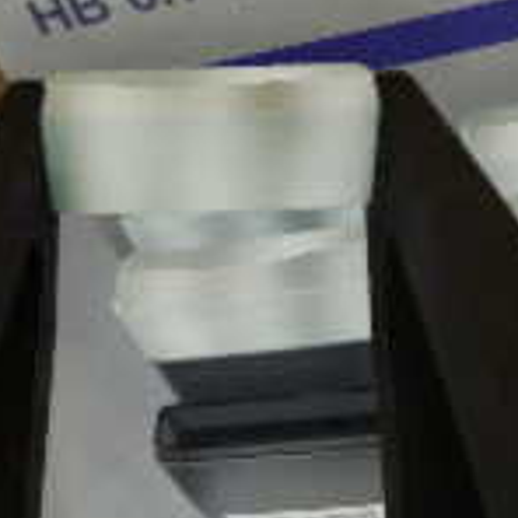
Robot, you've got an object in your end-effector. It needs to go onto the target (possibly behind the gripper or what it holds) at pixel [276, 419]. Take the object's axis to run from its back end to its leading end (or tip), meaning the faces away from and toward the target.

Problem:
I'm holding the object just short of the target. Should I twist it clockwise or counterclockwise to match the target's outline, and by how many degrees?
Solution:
Clockwise, 6 degrees.
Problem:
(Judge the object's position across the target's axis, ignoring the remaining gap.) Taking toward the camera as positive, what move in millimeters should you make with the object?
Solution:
8.3 mm
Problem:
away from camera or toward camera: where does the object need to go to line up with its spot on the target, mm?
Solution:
toward camera, 8.3 mm
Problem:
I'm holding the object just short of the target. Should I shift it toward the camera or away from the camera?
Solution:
I should shift it toward the camera.
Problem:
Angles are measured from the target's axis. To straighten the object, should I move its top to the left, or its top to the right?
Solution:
Top to the left
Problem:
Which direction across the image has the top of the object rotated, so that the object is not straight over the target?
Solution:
Right
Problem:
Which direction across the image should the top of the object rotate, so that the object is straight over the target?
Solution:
Left
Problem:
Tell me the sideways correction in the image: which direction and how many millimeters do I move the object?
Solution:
Left, 4.5 mm
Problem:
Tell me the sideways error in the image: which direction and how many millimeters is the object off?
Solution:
Right, 4.5 mm
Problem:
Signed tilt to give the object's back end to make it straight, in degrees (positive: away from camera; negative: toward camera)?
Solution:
-5°
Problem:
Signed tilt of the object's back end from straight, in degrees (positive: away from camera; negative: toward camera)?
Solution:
+5°
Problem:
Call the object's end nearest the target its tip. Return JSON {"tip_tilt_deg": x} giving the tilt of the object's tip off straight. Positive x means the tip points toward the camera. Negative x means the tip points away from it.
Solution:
{"tip_tilt_deg": 5}
